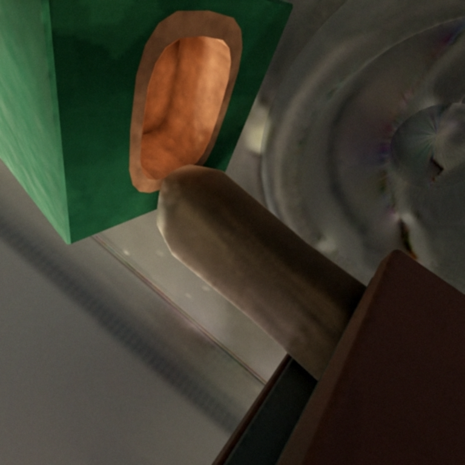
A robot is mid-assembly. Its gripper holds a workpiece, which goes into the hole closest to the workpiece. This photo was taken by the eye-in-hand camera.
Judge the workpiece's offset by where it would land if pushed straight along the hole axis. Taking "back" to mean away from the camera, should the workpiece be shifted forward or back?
forward
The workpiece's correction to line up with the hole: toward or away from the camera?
Toward
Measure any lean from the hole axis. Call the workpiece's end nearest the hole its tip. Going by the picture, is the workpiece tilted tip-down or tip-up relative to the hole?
tip-down
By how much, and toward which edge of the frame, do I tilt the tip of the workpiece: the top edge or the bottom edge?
5.0° toward the top edge
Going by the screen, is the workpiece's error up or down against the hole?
The error is down on the screen.
